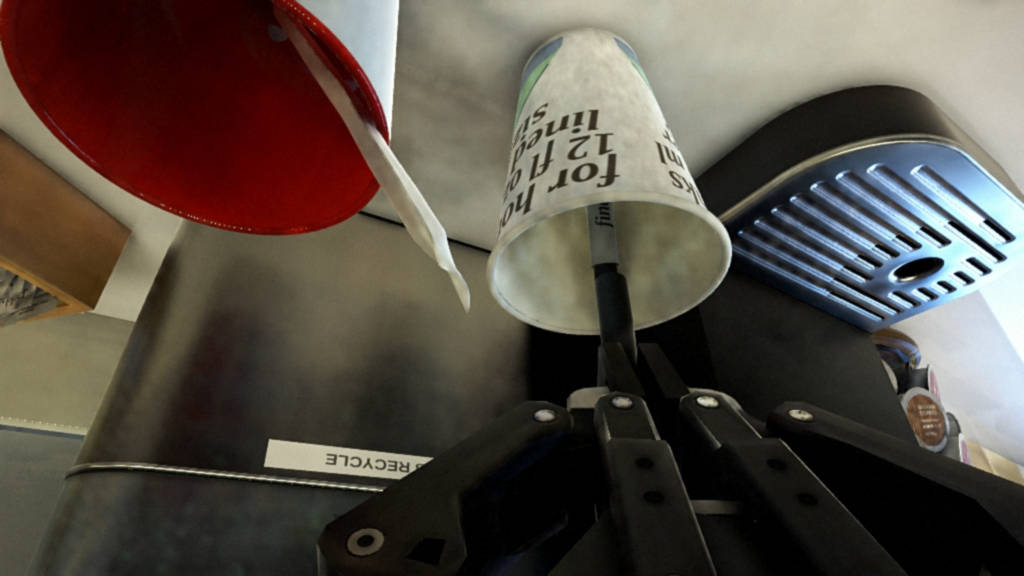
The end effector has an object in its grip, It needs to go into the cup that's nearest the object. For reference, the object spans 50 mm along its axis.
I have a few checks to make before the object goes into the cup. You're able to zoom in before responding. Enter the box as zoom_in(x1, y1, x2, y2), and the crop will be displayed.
zoom_in(480, 70, 860, 450)
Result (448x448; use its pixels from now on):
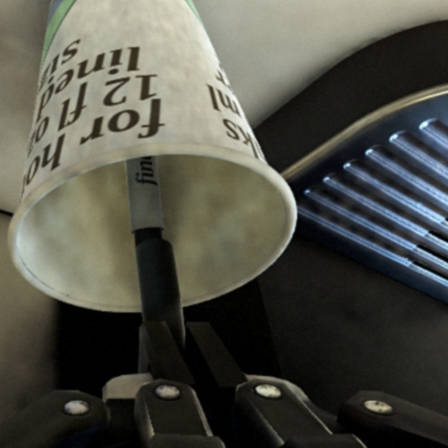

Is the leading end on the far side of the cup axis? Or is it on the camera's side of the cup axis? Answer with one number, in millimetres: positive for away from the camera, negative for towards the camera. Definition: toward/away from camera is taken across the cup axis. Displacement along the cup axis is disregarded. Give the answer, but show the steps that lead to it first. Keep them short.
Leading end at (153, 251), cup at (148, 246)
Gap along the axis ≈ 1.5 mm
Pushed straight in, it lands at (153, 247)
Its miss has a component of 1.1 px away from the camera
Scale that way ≈ 1.76 px/mm
Offset = 1.1 / 1.76 = 0.6 mm
Answer: 0.6

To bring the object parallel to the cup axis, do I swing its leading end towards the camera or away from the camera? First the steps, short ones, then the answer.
Leading end at (153, 251)
20 mm back along its center line: (161, 301)
If it were straight, that would be at (161, 306)
The difference has a component of 4.7 px towards the camera
At about 1.62 px/mm, that's 4.7 / 1.62 = 2.9 mm
Its rear end leans asin(2.9 / 20) = 8° that way, so its leading end points away from the camera
Answer: towards
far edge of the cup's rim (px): (157, 308)
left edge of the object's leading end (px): (134, 253)
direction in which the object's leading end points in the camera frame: [0.02, -0.75, 0.66]
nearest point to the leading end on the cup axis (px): (148, 250)
